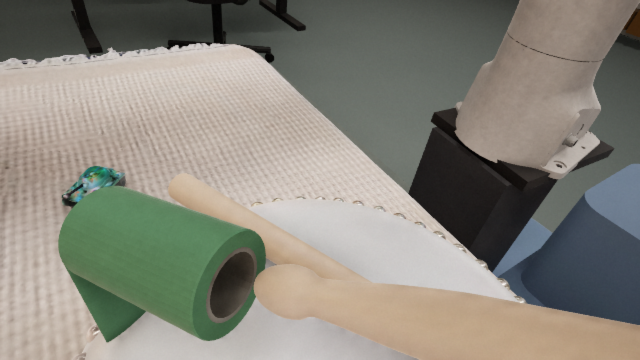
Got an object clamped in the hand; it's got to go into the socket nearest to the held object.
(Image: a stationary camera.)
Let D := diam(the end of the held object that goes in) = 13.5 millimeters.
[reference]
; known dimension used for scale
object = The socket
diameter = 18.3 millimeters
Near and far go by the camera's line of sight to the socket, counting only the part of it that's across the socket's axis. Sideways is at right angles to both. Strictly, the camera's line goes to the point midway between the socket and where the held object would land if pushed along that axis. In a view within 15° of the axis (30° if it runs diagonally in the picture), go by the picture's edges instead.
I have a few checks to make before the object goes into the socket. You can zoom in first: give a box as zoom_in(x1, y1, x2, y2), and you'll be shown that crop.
zoom_in(160, 60, 460, 360)
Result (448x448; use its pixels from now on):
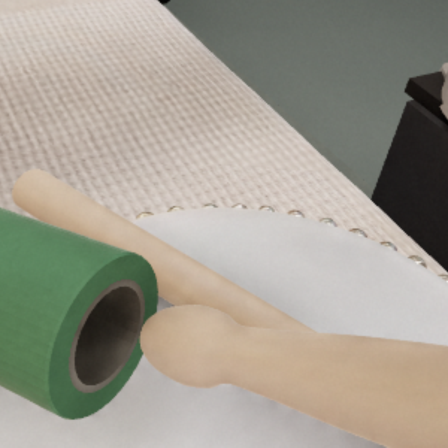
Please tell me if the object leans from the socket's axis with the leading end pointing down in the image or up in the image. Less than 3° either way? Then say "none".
Down
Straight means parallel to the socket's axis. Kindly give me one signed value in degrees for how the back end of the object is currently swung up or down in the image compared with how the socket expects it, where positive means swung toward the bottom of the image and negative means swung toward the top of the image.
-6.6°
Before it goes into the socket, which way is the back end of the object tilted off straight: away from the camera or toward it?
The back end is tilted 9.6° toward the camera.
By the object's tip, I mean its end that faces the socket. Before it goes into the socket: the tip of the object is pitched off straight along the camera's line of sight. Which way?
Away from the lens
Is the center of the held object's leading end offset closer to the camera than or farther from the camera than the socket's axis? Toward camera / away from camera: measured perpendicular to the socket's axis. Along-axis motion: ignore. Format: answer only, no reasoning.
Farther
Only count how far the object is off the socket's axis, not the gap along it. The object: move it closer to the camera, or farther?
Closer
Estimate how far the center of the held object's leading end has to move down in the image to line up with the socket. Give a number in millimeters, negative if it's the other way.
3
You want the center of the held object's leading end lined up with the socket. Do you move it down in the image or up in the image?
Down
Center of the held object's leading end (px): (147, 333)
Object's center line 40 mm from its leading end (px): (363, 384)
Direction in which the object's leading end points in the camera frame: [-0.86, -0.05, 0.50]
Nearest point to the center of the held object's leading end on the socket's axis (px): (137, 346)
